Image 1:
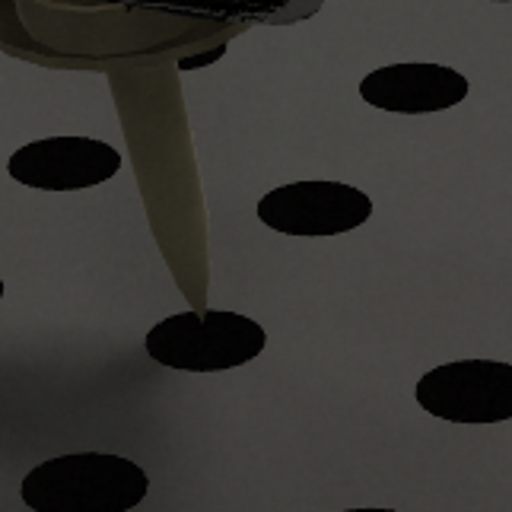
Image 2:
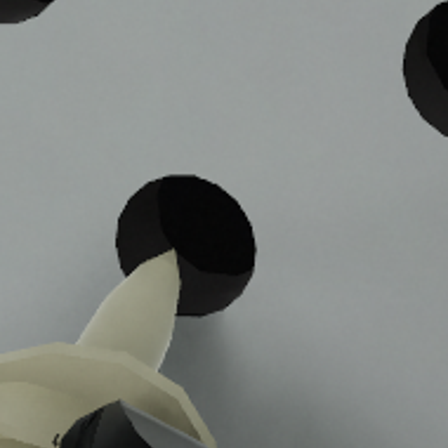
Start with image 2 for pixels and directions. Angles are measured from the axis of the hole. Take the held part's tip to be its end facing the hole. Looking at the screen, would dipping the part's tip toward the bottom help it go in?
Yes
